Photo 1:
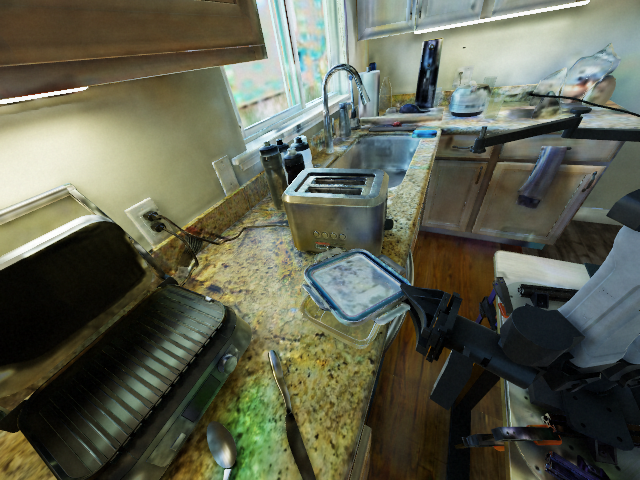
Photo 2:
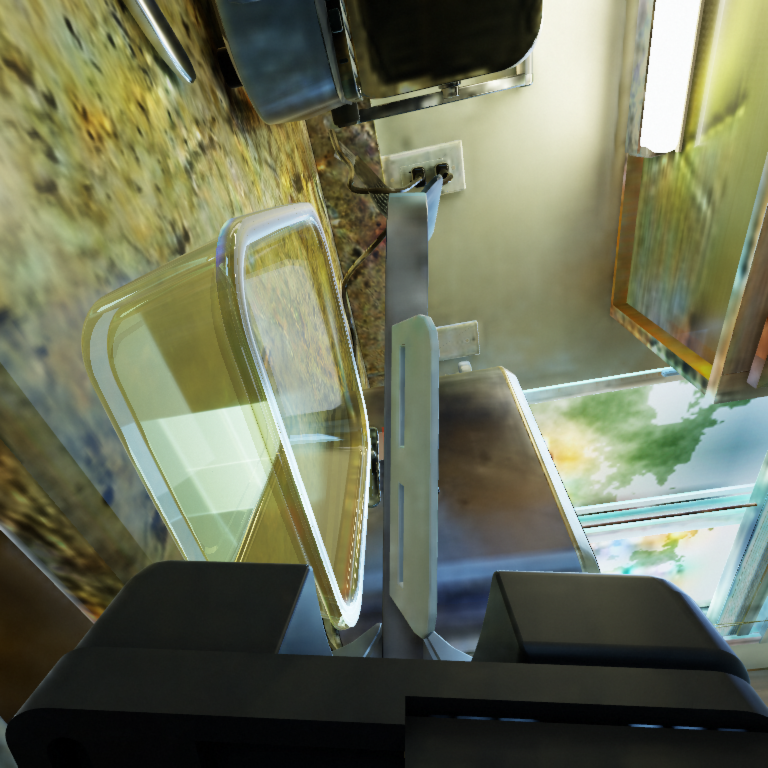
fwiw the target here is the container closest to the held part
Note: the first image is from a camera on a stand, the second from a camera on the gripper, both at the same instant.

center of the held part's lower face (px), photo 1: (355, 282)
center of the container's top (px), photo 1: (347, 297)
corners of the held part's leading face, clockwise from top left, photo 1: (299, 273), (360, 249), (417, 292), (347, 332)
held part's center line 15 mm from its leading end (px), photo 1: (355, 277)
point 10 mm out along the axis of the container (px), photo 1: (347, 294)
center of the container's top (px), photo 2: (333, 385)
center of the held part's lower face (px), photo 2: (392, 429)
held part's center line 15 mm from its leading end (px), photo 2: (423, 429)
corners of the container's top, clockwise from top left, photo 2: (206, 228), (316, 197), (372, 432), (358, 664)
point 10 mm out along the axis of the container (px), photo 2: (354, 381)
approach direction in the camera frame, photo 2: [-0.98, 0.16, 0.09]
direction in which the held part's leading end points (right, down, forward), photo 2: [-1.00, -0.01, 0.05]
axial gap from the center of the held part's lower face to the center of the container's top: 23.8 mm
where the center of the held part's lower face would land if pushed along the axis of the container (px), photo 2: (344, 436)
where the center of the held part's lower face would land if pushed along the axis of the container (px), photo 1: (355, 289)
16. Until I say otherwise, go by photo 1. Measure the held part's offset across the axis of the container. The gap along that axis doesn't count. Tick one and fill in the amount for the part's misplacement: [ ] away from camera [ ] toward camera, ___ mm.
Away from camera, 19.1 mm
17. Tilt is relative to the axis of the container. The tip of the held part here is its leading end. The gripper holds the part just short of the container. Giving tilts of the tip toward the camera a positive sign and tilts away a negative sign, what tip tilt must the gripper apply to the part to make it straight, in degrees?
-8°
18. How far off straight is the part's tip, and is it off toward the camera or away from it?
8°, toward the camera
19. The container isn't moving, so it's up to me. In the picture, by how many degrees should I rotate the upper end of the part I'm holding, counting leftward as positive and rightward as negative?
7°
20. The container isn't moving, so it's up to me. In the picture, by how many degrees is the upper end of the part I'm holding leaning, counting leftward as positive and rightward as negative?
-7°
